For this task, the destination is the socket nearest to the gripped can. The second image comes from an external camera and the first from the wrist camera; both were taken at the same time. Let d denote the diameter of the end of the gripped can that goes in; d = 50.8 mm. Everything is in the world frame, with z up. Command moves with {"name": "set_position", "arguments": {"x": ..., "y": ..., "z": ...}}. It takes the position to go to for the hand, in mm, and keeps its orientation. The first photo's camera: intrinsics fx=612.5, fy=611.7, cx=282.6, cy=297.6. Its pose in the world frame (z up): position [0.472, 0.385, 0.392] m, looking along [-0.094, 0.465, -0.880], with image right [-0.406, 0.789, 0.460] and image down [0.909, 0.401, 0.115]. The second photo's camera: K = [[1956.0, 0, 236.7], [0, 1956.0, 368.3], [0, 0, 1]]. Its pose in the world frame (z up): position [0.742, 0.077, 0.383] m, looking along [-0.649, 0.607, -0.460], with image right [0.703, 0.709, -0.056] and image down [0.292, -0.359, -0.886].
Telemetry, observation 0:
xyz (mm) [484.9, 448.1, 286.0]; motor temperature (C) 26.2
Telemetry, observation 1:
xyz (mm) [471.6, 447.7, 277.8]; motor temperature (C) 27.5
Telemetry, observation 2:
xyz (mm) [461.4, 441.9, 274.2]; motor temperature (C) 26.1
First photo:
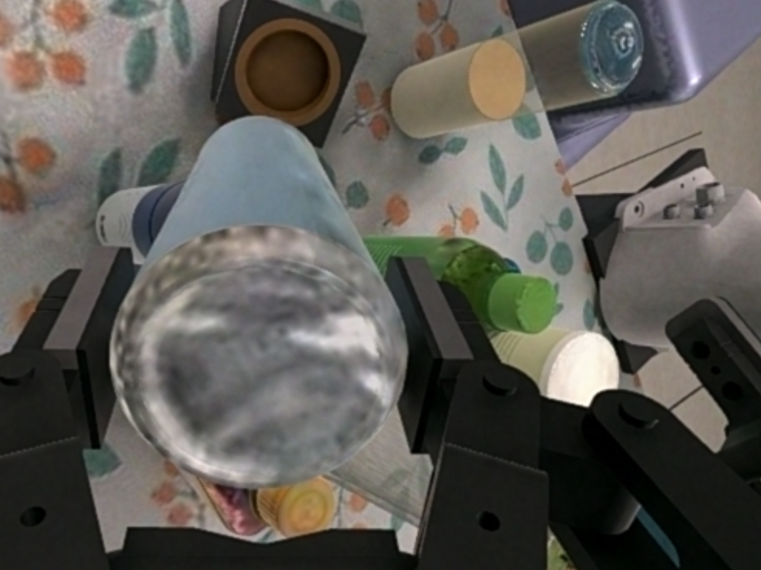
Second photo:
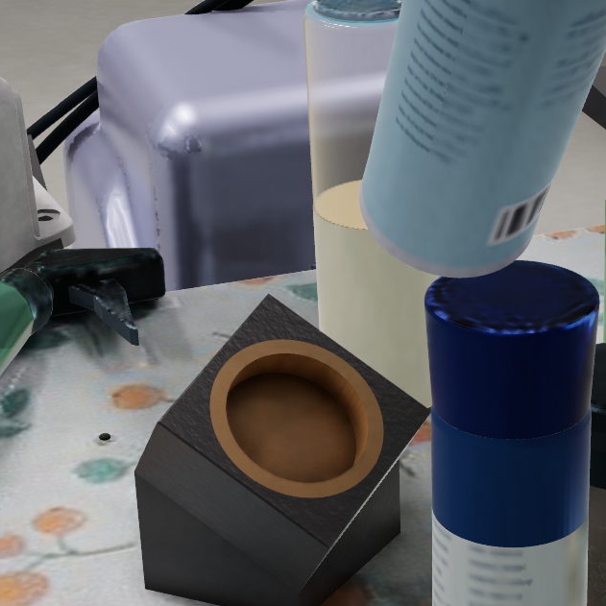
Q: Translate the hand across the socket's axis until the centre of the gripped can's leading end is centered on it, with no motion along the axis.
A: {"name": "set_position", "arguments": {"x": 451.5, "y": 455.3, "z": 283.3}}
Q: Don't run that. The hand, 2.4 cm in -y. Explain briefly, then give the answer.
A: Now at [461.4, 441.9, 274.2]
Move by [0.0, -24.0, 0.0]
x: 461.4 + 0.0 = 461.4
y: 441.9 - 24.0 = 417.9
z: 274.2 + 0.0 = 274.2
Answer: {"name": "set_position", "arguments": {"x": 461.4, "y": 417.9, "z": 274.2}}
